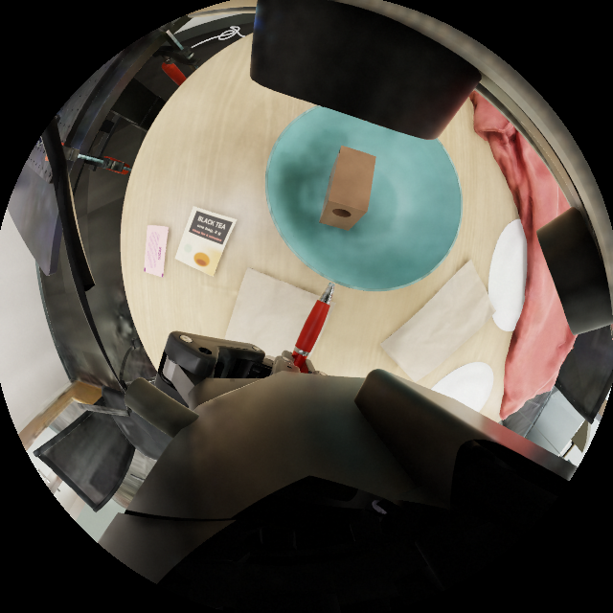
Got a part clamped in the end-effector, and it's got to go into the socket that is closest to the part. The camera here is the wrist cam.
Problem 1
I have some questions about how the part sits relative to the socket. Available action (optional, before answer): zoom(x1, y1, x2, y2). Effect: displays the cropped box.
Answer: zoom(220, 170, 420, 370)
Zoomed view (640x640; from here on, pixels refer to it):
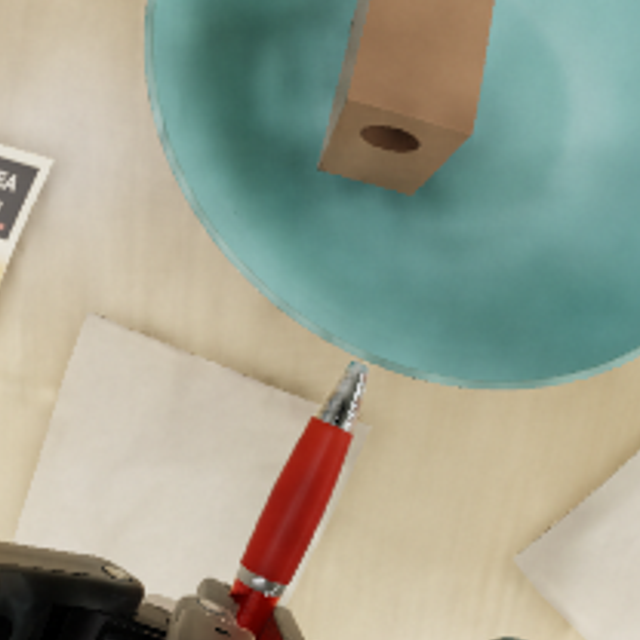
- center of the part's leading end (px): (360, 363)
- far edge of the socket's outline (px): (387, 150)
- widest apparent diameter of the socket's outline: 61 px
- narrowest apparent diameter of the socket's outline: 24 px
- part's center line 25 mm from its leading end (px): (314, 465)
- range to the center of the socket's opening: 17.2 cm
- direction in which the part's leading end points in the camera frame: [0.41, -0.91, -0.07]
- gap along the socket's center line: 55.2 mm
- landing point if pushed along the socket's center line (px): (410, 138)
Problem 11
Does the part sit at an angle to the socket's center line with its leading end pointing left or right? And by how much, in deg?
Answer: 11° right
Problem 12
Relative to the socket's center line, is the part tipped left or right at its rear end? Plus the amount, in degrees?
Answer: 11° left
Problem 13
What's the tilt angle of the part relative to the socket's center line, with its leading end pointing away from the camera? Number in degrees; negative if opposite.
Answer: -1
